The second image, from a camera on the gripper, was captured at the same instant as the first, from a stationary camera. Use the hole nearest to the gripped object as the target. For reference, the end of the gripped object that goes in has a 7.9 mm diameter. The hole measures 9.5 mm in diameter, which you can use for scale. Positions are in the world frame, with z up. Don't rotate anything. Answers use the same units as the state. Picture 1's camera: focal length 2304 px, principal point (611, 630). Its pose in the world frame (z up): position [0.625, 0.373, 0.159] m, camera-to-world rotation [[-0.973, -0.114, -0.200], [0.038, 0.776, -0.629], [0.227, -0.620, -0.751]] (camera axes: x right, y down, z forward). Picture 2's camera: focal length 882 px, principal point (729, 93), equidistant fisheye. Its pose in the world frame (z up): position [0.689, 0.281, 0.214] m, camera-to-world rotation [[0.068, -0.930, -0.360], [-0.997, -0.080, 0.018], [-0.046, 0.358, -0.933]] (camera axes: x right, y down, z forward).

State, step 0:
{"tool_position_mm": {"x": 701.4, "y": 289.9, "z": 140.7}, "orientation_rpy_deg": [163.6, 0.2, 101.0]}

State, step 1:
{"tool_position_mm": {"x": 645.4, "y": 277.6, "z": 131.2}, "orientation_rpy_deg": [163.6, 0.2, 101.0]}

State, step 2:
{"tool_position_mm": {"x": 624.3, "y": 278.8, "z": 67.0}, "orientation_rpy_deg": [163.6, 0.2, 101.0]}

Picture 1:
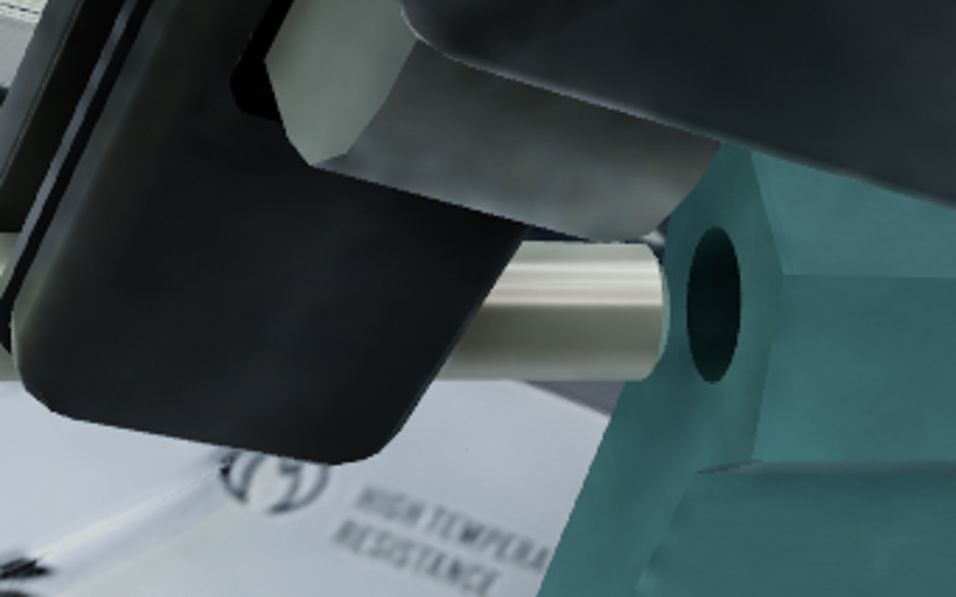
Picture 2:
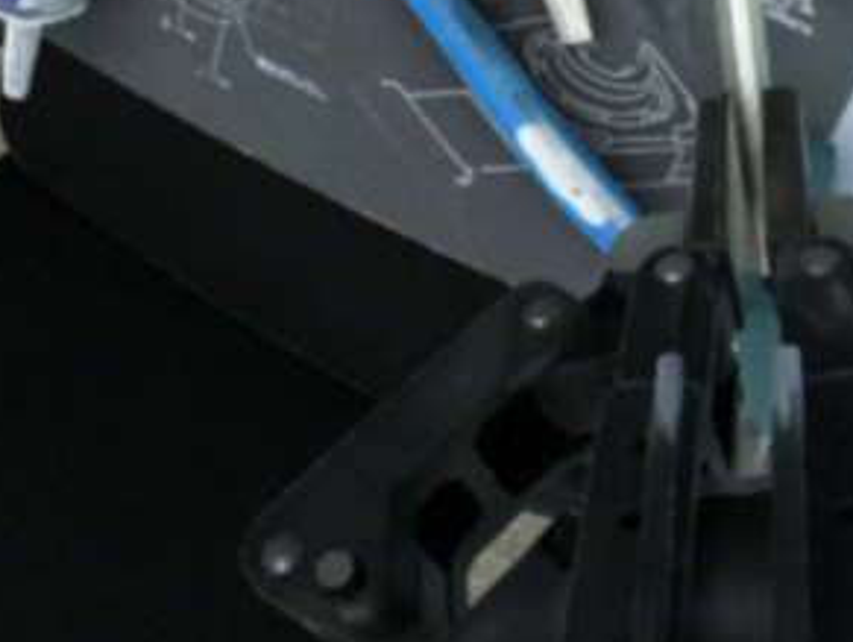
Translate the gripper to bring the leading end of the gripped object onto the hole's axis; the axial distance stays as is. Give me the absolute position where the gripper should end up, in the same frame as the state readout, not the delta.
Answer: {"x": 624.8, "y": 275.9, "z": 64.8}
